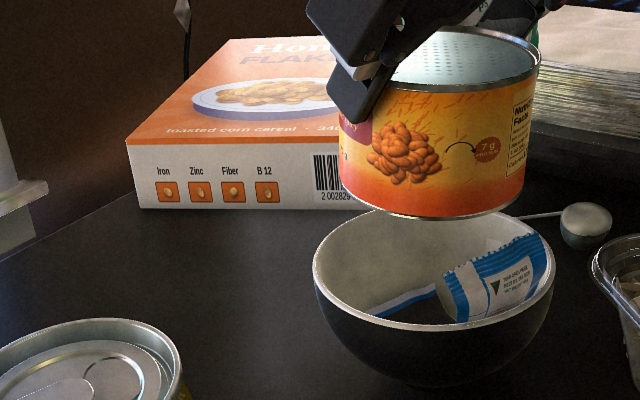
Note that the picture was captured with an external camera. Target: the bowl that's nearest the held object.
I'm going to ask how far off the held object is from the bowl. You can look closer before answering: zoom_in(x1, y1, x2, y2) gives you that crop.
zoom_in(250, 0, 640, 390)
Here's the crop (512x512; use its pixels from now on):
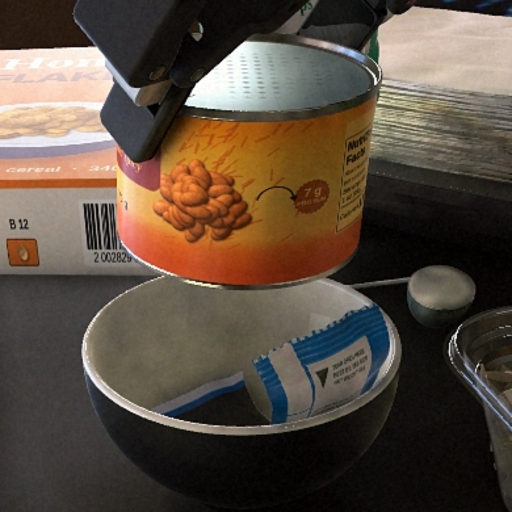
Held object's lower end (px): x=236, y=231
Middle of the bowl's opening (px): x=237, y=335
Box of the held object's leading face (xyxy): [116, 182, 359, 291]
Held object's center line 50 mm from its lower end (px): x=243, y=94
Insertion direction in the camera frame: [0.08, 0.89, 0.45]
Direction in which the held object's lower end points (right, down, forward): [0.02, 0.88, 0.48]
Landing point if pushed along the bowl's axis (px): x=238, y=335

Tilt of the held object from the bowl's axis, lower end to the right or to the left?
Left

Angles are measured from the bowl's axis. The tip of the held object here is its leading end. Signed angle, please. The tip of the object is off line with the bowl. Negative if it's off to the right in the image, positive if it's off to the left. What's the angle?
4°

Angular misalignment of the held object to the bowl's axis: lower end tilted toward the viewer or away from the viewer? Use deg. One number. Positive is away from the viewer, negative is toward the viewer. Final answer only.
1

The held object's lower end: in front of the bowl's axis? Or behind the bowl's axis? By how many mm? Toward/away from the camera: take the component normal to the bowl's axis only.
Behind, 0.5 mm
